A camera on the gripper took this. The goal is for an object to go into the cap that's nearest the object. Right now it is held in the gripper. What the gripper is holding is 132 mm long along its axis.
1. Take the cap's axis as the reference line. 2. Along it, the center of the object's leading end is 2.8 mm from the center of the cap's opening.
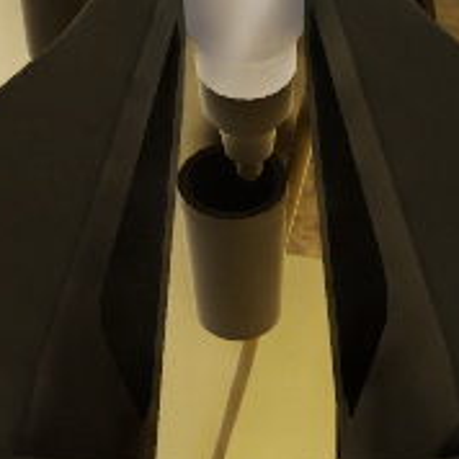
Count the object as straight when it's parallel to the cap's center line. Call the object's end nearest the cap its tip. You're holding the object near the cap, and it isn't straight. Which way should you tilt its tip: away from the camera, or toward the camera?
toward
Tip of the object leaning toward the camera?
No
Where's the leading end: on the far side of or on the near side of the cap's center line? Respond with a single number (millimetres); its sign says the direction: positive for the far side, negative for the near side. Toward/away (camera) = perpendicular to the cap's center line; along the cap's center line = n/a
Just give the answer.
-2.1
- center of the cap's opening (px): (232, 179)
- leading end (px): (249, 177)
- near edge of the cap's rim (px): (233, 212)
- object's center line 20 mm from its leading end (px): (247, 96)
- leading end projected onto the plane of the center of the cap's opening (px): (250, 188)
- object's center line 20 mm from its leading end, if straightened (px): (247, 86)
